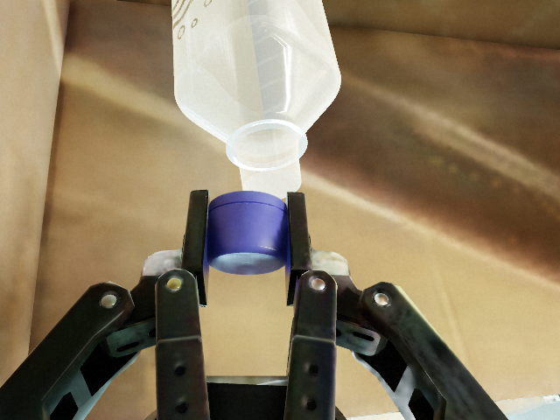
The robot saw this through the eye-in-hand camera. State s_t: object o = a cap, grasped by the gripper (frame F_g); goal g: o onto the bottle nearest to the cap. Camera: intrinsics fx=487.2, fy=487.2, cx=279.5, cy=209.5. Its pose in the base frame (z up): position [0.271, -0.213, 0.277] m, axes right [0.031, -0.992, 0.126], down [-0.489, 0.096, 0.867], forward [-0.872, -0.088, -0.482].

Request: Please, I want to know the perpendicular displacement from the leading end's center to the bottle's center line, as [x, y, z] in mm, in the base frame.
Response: [-4.6, -10.4, 0.0]

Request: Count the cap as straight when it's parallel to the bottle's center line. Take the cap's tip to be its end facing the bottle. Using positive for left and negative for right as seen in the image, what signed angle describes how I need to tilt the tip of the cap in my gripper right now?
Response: 6.7°

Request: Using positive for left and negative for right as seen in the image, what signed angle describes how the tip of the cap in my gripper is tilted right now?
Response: -6.7°

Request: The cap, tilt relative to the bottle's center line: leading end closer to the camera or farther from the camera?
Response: Closer

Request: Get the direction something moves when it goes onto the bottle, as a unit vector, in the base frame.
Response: [0.00, 0.00, -1.00]

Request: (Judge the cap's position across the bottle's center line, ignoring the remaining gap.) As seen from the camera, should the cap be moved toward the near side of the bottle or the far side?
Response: far

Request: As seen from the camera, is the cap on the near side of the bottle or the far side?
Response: near

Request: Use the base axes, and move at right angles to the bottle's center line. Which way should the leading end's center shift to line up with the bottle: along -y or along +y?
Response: -y

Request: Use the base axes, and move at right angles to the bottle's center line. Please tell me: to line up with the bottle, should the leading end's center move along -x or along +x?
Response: -x

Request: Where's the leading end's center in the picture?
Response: (248, 207)

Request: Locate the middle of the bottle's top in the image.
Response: (272, 185)

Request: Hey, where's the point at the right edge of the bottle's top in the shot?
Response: (301, 182)

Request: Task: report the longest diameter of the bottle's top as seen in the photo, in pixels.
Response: 60

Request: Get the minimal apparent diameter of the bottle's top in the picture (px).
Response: 31

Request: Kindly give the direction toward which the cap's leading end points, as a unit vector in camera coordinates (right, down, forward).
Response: [-0.01, -0.91, 0.41]

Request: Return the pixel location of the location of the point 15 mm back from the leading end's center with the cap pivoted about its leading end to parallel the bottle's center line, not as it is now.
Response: (252, 244)

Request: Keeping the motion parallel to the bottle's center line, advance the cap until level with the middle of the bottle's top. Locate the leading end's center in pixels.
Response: (245, 181)
